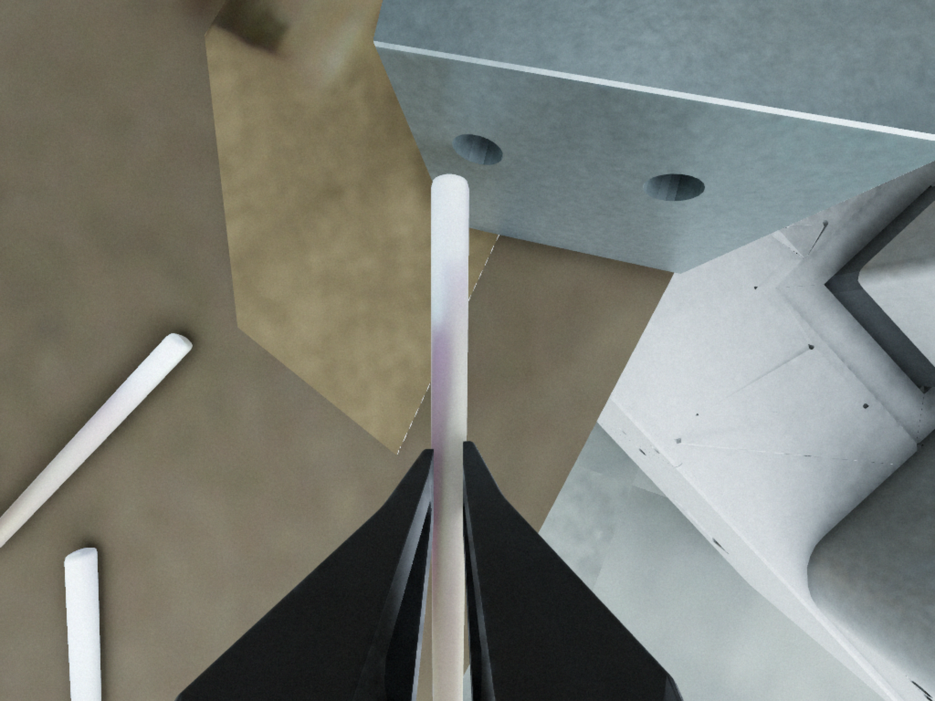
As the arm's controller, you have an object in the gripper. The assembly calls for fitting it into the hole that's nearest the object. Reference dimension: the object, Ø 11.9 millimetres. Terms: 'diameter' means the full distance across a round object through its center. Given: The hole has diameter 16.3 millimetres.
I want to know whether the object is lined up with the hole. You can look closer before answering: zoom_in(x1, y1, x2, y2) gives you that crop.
zoom_in(290, 60, 560, 330)
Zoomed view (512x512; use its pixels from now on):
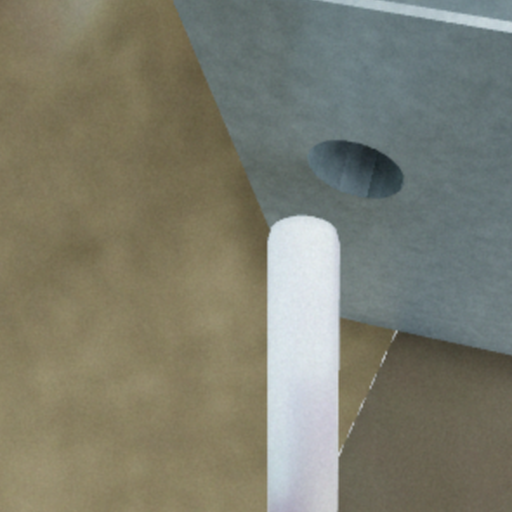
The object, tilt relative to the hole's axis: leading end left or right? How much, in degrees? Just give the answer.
left, 13°
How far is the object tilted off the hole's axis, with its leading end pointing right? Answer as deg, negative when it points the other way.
-13
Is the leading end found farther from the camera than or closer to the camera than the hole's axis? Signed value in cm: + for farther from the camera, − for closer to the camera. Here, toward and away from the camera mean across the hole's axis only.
+0.28
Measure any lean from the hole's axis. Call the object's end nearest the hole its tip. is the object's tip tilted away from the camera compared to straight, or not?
yes
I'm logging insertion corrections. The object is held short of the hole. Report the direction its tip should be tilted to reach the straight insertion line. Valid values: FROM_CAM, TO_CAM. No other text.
TO_CAM
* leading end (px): (303, 228)
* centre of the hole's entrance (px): (355, 171)
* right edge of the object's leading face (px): (337, 231)
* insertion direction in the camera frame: [0.24, -0.97, -0.02]
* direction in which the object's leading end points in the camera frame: [0.00, -1.00, 0.04]
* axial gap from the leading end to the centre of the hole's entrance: 1.04 cm
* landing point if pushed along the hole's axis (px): (318, 168)
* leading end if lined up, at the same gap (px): (340, 232)
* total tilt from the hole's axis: 14°
